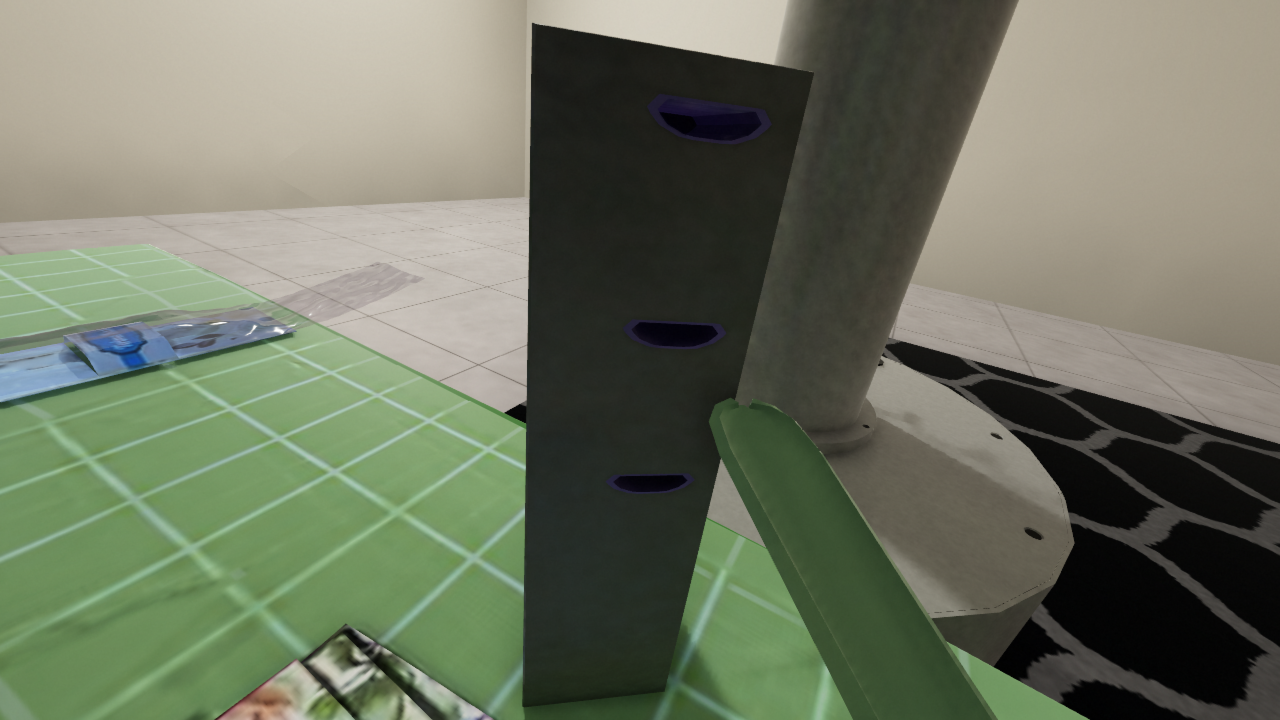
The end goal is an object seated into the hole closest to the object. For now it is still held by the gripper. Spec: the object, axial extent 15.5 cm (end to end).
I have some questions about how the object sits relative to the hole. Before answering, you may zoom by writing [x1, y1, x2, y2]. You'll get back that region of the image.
[410, 180, 950, 720]
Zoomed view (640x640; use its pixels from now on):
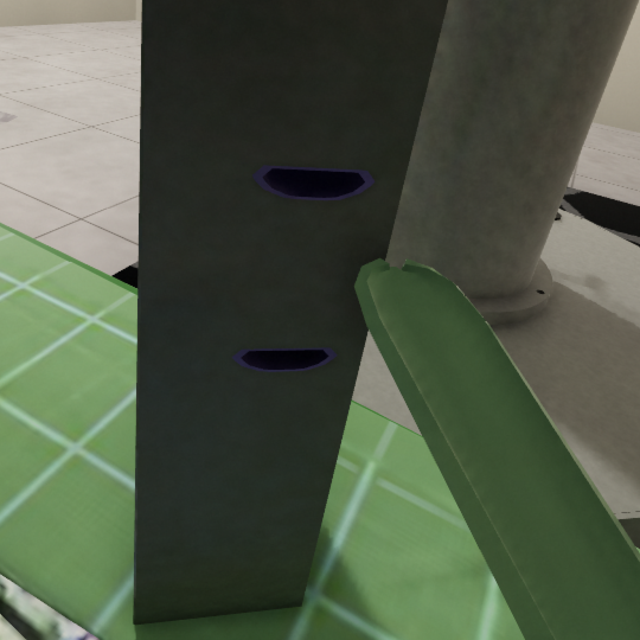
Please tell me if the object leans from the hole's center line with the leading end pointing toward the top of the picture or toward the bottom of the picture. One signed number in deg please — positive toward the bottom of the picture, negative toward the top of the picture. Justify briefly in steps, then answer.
Leading end at (391, 265)
30 mm back along its center line: (505, 462)
If it were straight, that would be at (513, 448)
The difference has a component of 14.3 px toward the bottom of the picture
At about 8.22 px/mm, that's 14.3 / 8.22 = 1.7 mm
Its back end leans asin(1.7 / 30) = 3° that way, so its leading end points toward the top of the picture
Answer: -3
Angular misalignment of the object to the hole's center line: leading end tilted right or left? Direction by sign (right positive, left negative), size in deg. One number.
+1
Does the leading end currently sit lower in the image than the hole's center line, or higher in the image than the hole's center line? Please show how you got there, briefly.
Leading end at (391, 265), hole at (314, 184)
Gap along the axis ≈ 15.8 mm
Pushed straight in, it lands at (356, 213)
Its miss has a component of 32.5 px toward the bottom of the picture
Scale that way ≈ 5.75 px/mm
Offset = 32.5 / 5.75 = 5.7 mm
Answer: lower
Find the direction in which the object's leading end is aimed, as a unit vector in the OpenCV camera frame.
[-0.15, -0.50, 0.85]
